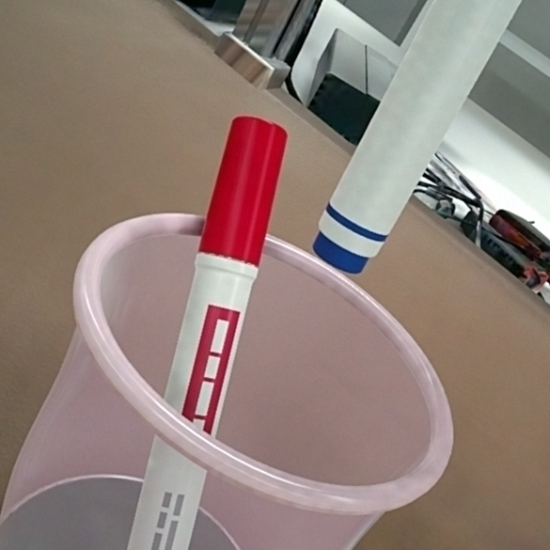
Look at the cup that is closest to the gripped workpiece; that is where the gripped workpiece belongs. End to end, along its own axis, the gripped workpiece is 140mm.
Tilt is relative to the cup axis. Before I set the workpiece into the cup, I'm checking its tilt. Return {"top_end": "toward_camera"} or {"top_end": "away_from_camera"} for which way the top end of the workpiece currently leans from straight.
{"top_end": "away_from_camera"}
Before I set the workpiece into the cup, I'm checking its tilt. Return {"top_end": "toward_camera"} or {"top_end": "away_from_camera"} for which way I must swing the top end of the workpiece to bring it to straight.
{"top_end": "toward_camera"}
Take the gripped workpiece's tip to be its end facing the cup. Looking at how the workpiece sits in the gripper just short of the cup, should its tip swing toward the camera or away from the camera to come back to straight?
Its tip should swing 8° away from the camera.
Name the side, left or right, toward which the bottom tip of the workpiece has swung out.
right
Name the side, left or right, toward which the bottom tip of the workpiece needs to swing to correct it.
left
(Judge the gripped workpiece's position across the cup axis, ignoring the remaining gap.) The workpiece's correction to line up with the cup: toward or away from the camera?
Away
